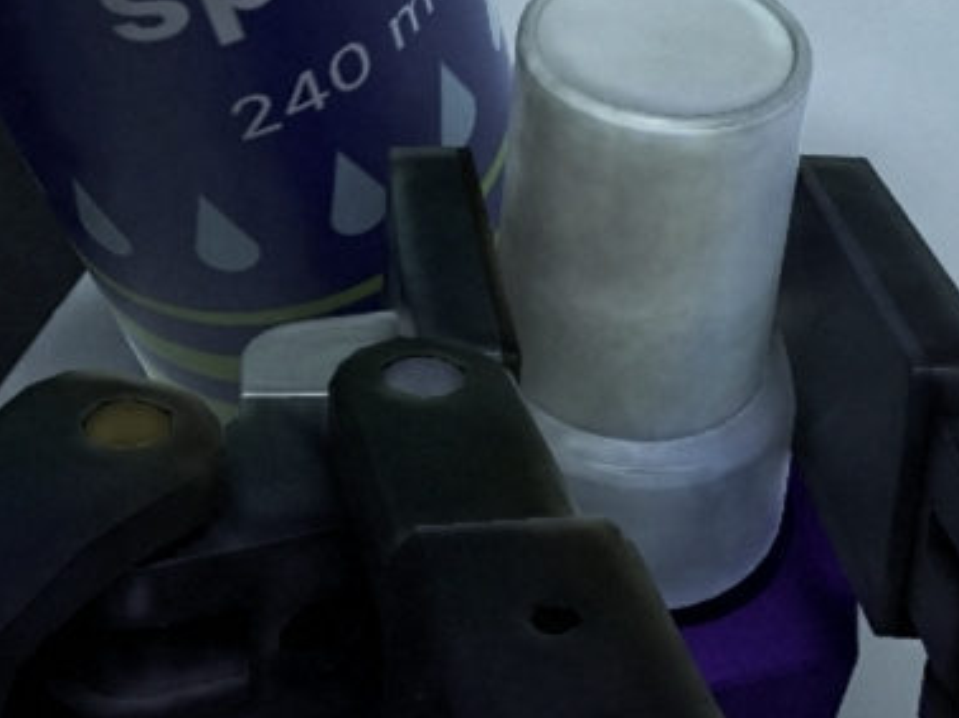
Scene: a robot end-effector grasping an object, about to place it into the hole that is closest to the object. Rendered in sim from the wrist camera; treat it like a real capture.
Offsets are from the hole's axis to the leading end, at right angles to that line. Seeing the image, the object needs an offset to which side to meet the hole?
The right

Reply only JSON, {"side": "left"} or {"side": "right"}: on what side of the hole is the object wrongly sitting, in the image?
{"side": "left"}

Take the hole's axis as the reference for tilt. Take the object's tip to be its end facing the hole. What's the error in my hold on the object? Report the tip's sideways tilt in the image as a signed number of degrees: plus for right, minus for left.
4°

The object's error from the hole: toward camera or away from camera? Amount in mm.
Toward camera, 2 mm.

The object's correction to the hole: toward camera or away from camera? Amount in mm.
Away from camera, 2 mm.
